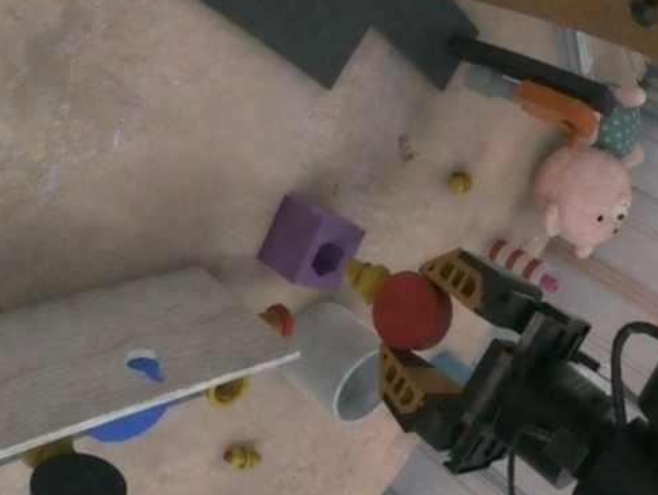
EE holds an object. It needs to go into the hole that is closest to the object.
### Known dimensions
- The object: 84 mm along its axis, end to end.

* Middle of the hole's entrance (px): [328, 258]
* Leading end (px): [349, 266]
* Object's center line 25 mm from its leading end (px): [374, 284]
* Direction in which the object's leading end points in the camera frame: [-0.64, -0.57, 0.51]
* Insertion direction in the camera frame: [-0.64, -0.56, 0.52]
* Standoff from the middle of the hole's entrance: 19.9 mm
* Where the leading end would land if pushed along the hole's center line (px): [330, 254]
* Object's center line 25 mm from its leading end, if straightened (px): [374, 283]
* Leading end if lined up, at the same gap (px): [347, 271]
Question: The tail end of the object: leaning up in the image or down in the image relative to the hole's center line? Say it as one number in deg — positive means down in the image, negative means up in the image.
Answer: 0.7
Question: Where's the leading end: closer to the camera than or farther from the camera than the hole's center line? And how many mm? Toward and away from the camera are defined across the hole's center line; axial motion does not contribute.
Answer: 1.0 mm closer
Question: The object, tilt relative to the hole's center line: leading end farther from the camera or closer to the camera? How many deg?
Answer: 0.6 deg closer
